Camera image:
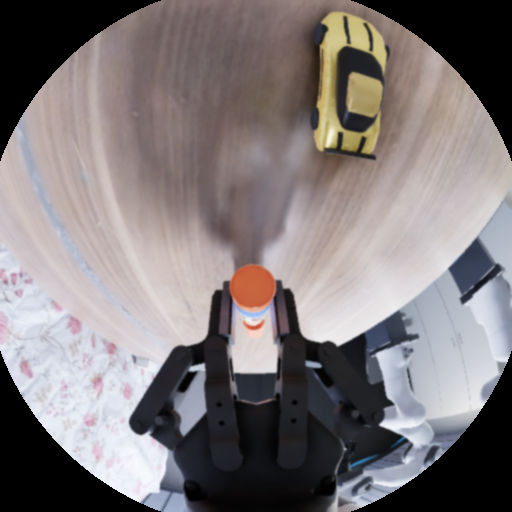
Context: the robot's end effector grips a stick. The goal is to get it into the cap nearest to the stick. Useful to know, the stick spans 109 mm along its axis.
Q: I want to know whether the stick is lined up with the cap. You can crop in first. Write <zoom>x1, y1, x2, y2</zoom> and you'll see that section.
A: <zoom>200, 270, 300, 370</zoom>
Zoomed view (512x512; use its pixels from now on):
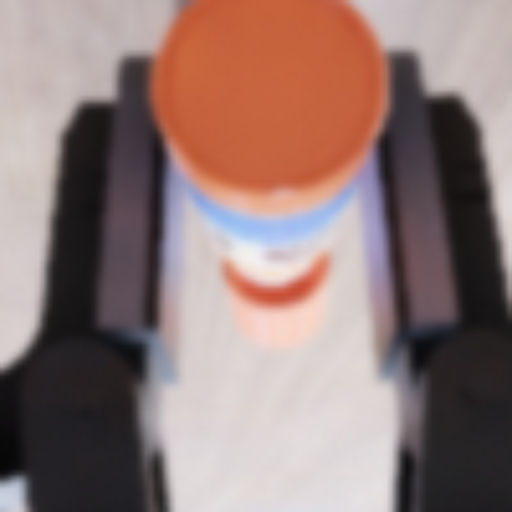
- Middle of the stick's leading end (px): (271, 235)
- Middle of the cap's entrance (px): (275, 258)
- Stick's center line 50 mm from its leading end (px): (271, 190)
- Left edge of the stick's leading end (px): (222, 238)
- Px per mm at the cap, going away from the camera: 4.0

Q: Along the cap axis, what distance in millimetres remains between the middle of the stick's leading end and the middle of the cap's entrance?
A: Hard to tell from this far: roughly 4 to 28 mm. A closer look would settle it.
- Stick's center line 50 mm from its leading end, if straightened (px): (264, 118)
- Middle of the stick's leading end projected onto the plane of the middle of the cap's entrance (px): (274, 273)

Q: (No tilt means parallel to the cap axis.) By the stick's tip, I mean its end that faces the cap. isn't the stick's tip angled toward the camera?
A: no

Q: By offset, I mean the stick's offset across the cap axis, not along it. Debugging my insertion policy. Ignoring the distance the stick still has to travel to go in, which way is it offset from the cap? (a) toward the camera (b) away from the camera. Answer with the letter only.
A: a
